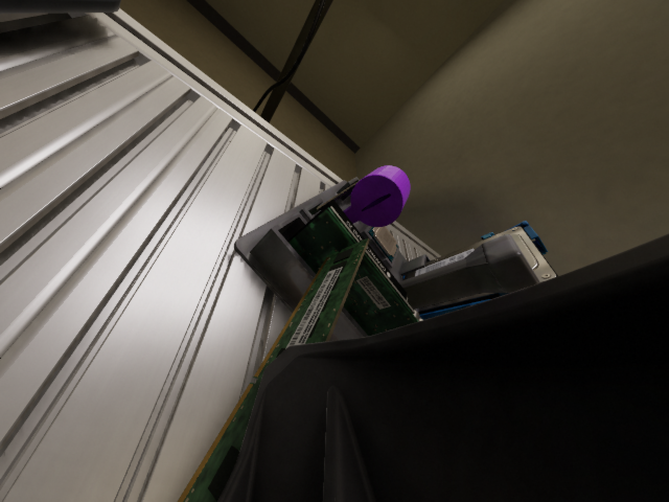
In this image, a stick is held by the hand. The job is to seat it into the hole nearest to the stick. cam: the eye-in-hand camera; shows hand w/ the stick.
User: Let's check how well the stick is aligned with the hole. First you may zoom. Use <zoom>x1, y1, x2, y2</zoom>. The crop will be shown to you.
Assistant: <zoom>210, 150, 470, 410</zoom>
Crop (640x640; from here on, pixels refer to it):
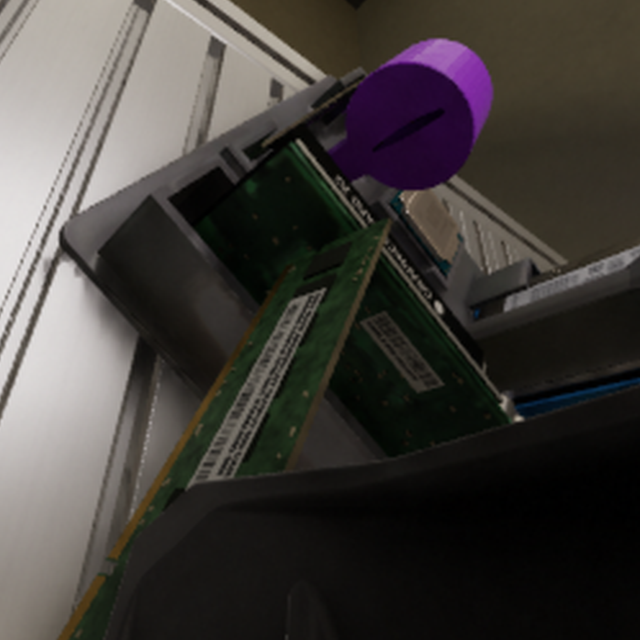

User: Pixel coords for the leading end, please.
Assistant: (336, 243)

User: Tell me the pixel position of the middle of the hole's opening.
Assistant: (406, 131)

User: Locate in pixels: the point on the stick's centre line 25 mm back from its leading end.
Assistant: (297, 318)

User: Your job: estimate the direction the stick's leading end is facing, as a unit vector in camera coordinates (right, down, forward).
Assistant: [0.36, -0.60, 0.71]

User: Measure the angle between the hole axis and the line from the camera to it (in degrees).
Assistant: 23

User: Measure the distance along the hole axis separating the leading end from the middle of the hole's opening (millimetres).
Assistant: 89.5

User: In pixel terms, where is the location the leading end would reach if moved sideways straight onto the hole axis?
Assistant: (307, 245)

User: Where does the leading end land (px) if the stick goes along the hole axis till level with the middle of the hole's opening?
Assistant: (426, 126)

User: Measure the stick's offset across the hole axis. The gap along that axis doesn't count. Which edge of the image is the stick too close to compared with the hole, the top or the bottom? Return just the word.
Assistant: top

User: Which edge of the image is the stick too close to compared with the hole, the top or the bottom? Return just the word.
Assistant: top

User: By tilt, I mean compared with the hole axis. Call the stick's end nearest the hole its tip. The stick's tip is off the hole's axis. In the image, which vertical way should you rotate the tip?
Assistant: Down

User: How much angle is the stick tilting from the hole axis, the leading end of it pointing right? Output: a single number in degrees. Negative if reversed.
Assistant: -4

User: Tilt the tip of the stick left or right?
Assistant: Right

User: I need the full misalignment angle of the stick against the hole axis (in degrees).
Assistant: 8
